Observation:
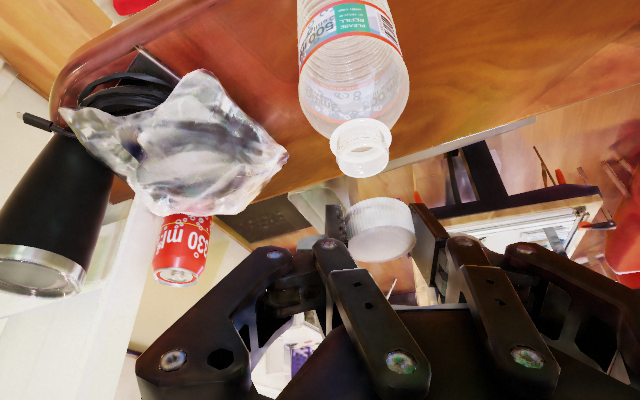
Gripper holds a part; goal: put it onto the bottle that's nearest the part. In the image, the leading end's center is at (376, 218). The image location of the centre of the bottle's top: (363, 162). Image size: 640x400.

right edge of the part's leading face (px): (410, 212)
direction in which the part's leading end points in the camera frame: [-0.05, -0.77, 0.64]
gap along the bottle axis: 34 mm
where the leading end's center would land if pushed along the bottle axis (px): (367, 161)
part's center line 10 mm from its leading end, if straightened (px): (378, 237)
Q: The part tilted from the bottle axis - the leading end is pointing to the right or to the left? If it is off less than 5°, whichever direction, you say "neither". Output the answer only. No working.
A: neither
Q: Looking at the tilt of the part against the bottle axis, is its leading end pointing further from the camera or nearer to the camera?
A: further
